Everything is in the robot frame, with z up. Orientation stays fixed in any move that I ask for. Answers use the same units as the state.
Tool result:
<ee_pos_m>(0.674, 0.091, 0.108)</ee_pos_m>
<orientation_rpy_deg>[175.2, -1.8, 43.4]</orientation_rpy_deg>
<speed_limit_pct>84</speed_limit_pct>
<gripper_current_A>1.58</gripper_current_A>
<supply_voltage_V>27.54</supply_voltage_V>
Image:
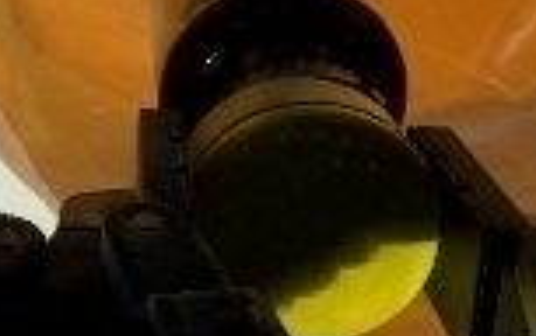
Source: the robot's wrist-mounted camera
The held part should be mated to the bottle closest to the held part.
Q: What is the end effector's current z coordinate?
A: 0.108 m
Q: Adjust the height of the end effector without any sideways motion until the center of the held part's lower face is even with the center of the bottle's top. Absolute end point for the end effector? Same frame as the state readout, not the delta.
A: (0.674, 0.091, 0.099)
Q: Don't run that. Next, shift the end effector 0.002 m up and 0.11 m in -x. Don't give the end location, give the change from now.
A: (-0.110, 0.000, 0.002)
